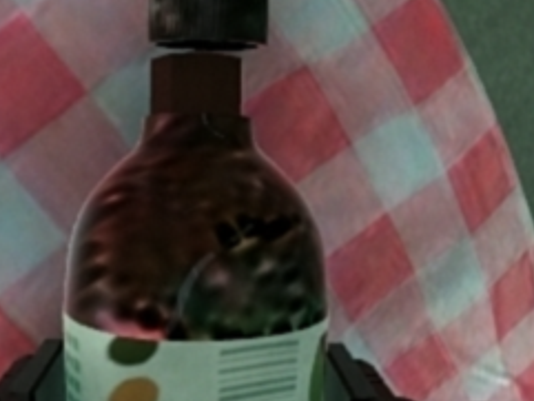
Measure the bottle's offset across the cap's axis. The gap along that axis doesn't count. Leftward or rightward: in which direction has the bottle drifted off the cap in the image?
Leftward
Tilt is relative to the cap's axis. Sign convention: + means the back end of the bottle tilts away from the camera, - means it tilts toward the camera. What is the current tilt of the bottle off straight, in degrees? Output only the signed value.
-7.7
